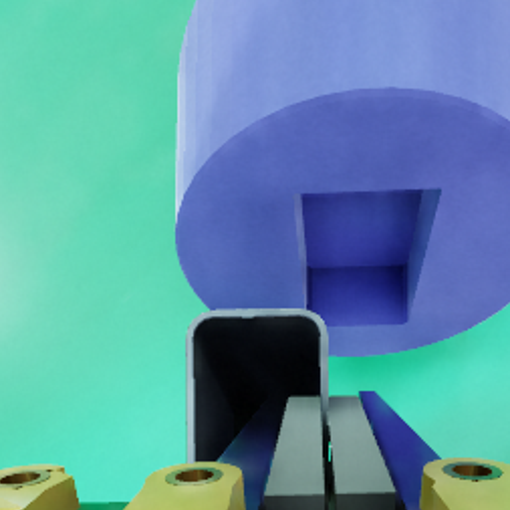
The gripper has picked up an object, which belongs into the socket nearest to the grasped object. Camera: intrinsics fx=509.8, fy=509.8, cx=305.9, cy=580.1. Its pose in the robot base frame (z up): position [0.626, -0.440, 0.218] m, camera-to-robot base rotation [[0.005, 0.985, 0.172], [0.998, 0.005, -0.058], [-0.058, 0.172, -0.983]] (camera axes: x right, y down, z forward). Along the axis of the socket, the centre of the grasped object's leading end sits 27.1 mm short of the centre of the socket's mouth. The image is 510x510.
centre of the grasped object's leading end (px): x=268, y=362
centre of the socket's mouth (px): x=360, y=271
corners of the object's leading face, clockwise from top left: x=195, y=309, x=317, y=306, x=317, y=398, x=234, y=399
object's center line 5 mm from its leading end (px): x=268, y=381
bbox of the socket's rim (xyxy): [292, 188, 442, 327]
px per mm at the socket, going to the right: 3.7
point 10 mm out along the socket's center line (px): x=360, y=307
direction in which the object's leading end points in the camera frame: [-0.01, -1.00, 0.02]
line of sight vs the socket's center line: 56°
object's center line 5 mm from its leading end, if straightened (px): x=267, y=381
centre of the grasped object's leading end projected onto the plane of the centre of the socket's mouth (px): x=269, y=262

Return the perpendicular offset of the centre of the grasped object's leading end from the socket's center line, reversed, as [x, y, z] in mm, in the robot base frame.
[1.0, 24.5, -4.7]

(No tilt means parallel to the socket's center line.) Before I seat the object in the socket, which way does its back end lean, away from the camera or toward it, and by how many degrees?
Away from the camera, by 2 degrees.

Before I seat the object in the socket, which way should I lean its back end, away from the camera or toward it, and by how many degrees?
Toward the camera, by 2 degrees.

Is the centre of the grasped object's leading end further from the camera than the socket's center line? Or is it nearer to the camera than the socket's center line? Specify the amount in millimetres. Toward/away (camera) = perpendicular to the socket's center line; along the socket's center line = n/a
3.7 mm nearer

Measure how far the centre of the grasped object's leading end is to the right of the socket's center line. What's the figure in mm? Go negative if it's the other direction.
-24.7

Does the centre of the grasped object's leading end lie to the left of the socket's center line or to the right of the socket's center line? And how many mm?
24.7 mm left

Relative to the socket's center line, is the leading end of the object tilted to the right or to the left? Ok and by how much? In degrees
1° left

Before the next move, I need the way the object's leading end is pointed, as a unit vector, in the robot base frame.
[-0.98, -0.02, -0.19]

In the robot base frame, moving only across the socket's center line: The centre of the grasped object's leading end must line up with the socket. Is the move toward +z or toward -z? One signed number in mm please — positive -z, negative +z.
4.7

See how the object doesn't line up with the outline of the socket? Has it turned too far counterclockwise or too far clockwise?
clockwise

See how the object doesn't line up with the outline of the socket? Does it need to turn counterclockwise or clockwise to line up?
counterclockwise
